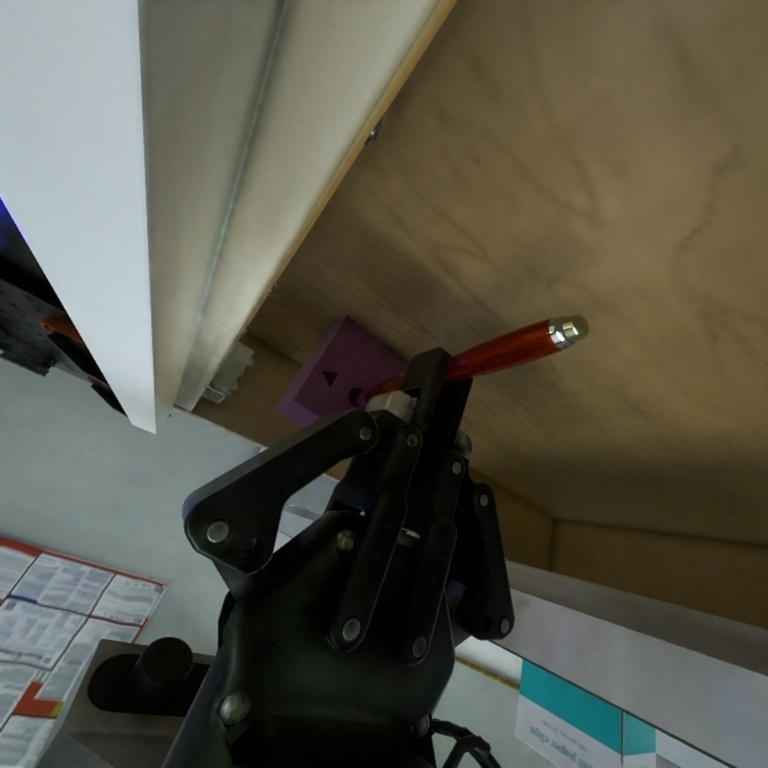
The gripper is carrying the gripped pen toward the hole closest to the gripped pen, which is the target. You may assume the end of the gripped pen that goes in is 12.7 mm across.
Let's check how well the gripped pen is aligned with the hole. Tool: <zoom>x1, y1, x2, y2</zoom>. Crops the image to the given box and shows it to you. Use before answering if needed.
<zoom>320, 350, 420, 450</zoom>
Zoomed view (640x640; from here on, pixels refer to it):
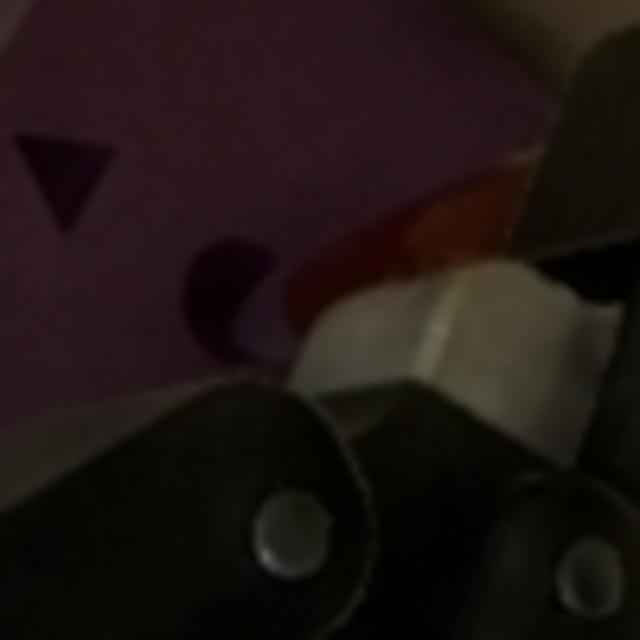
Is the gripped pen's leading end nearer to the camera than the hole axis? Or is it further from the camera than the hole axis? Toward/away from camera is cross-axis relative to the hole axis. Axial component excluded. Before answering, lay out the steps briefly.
Leading end at (245, 331), hole at (241, 302)
Gap along the axis ≈ 2.6 mm
Pushed straight in, it lands at (232, 335)
Its miss has a component of 19.6 px nearer to the camera
Scale that way ≈ 8.48 px/mm
Offset = 19.6 / 8.48 = 2.3 mm
Final answer: nearer
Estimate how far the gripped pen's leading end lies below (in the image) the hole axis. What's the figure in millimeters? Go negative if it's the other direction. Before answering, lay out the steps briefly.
Leading end at (245, 331), hole at (241, 302)
Gap along the axis ≈ 2.6 mm
Pushed straight in, it lands at (232, 335)
Its miss has a component of 28.6 px toward the bottom of the picture
Scale that way ≈ 9.91 px/mm
Offset = 28.6 / 9.91 = 2.9 mm
Final answer: 2.9
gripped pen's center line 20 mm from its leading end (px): (355, 294)
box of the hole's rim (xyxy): [182, 237, 298, 369]
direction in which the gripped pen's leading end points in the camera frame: [-0.57, 0.21, 0.80]
